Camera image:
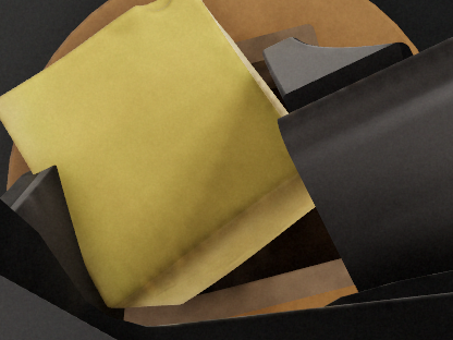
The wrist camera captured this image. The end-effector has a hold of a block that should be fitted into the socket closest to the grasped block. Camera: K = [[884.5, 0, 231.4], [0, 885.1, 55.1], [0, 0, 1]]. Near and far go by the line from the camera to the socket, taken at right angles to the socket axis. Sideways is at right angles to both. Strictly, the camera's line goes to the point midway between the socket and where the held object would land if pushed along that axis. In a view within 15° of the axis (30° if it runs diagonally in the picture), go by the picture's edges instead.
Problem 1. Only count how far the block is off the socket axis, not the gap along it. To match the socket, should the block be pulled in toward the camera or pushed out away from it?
Pulled in

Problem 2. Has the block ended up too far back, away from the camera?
Yes

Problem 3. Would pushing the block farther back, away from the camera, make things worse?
Yes

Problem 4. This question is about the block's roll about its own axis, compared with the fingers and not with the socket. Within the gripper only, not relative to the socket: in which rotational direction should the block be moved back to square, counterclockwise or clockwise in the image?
Clockwise

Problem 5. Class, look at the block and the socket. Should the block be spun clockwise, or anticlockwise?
clockwise

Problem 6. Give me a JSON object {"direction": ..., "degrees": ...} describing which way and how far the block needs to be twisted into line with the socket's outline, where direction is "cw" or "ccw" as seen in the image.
{"direction": "cw", "degrees": 22}

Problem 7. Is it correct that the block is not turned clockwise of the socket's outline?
Yes
